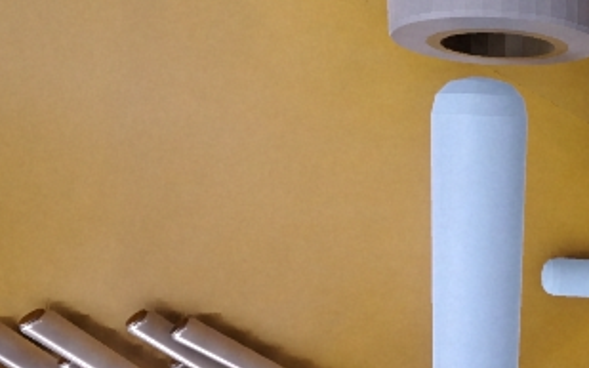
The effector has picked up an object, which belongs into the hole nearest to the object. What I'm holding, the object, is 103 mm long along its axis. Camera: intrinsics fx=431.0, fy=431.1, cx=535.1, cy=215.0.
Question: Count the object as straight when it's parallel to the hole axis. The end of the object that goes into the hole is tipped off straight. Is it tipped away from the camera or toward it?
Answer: toward
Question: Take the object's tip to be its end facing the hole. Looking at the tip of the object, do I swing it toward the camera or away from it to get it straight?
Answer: Away
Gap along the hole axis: 4.4 mm
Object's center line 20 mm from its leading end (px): (478, 218)
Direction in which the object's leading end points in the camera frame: [0.04, -0.98, -0.20]
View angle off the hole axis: 78.1°
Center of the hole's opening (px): (498, 46)
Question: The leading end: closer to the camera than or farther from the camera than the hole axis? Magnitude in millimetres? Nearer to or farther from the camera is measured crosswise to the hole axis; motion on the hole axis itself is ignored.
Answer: 0.6 mm closer
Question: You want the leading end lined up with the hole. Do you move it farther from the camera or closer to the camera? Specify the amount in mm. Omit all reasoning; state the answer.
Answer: 0.6 mm farther
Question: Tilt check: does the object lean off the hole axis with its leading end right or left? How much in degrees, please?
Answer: 0.5° right
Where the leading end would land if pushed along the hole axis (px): (481, 44)
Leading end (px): (480, 77)
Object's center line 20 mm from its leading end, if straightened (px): (479, 219)
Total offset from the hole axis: 2.5 mm
